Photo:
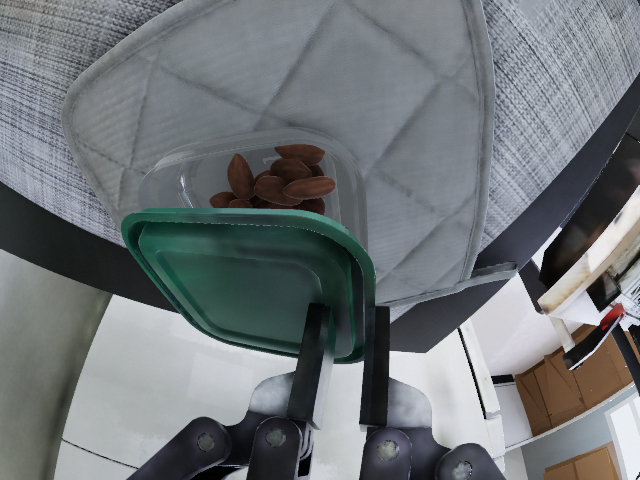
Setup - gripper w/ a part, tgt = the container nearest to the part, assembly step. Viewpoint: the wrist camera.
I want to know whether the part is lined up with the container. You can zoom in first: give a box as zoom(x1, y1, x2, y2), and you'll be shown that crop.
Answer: zoom(70, 50, 450, 430)
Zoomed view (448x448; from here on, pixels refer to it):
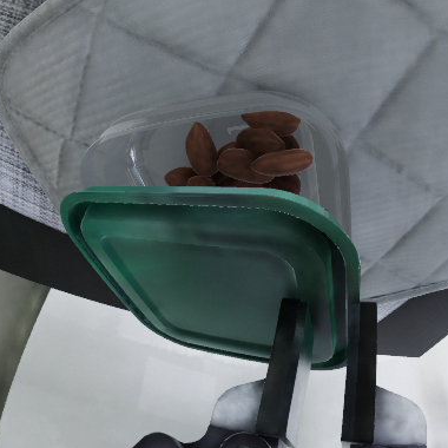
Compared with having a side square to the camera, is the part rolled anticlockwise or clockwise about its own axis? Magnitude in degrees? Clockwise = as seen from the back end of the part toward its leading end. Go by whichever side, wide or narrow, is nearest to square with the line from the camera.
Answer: Anticlockwise, 29°
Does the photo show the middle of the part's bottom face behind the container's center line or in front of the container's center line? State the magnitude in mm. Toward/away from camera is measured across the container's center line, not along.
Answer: Behind, 8.5 mm
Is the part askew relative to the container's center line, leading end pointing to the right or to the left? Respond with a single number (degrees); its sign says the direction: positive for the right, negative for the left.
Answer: +12
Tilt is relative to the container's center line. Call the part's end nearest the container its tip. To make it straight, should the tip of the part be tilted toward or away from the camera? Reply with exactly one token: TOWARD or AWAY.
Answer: AWAY
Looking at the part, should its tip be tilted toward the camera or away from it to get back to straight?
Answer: away
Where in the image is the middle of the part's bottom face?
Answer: [216, 288]
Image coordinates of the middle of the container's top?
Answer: [223, 239]
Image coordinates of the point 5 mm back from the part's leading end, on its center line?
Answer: [211, 301]
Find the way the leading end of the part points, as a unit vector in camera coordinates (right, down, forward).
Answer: [0.20, -0.71, 0.68]
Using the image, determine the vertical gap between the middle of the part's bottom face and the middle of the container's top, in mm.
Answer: 14.3 mm
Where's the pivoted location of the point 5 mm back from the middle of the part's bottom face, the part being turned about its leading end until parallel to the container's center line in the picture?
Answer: [214, 300]
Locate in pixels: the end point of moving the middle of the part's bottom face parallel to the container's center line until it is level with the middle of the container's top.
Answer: [221, 256]
